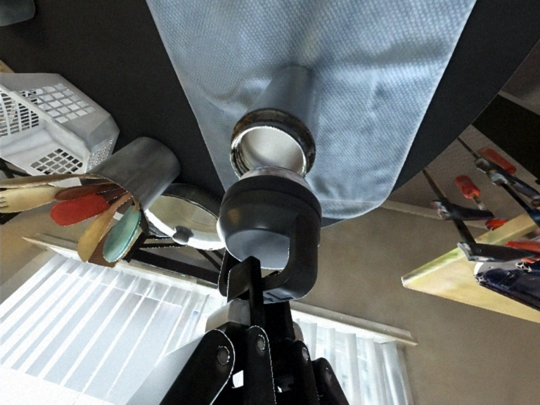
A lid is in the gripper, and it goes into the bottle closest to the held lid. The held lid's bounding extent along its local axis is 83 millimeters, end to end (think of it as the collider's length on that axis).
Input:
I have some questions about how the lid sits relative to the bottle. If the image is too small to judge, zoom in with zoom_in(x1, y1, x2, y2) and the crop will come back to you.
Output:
zoom_in(160, 110, 380, 330)
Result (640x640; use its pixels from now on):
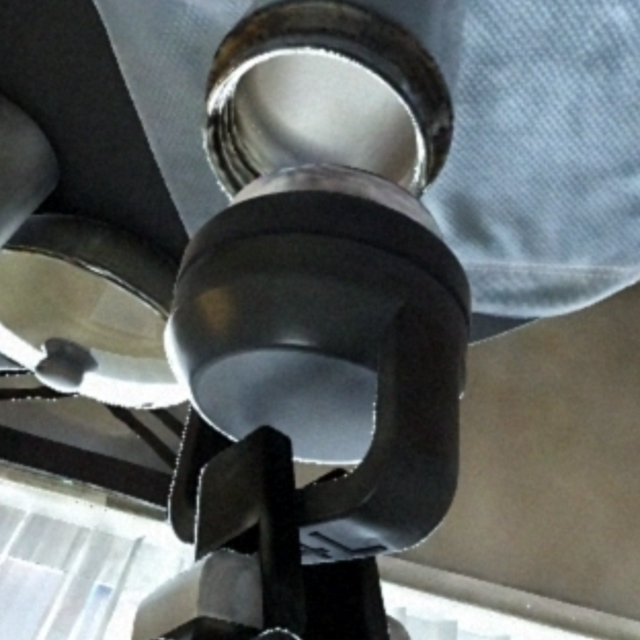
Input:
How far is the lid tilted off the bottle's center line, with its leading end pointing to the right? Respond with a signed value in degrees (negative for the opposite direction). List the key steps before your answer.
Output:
Leading end at (330, 255)
50 mm back along its center line: (307, 404)
If it were straight, that would be at (287, 400)
The difference has a component of 19.8 px to the right
At about 4.18 px/mm, that's 19.8 / 4.18 = 4.7 mm
Its rear end leans asin(4.7 / 50) = 5° that way, so its leading end points to the left
So: -5
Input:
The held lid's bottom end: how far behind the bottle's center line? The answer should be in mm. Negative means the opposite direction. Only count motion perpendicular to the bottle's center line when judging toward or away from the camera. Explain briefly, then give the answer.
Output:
Leading end at (330, 255), bottle at (311, 160)
Gap along the axis ≈ 26.7 mm
Pushed straight in, it lands at (346, 200)
Its miss has a component of 26.7 px away from the viewer
Scale that way ≈ 2.41 px/mm
Offset = 26.7 / 2.41 = 11.1 mm
So: +11.1
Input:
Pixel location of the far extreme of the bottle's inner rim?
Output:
(289, 235)
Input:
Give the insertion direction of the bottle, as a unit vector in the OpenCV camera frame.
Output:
[0.21, -0.71, 0.67]
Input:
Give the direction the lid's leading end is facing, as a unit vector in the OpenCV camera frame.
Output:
[0.12, -0.73, 0.67]
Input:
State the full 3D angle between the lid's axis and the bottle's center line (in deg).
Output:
5°
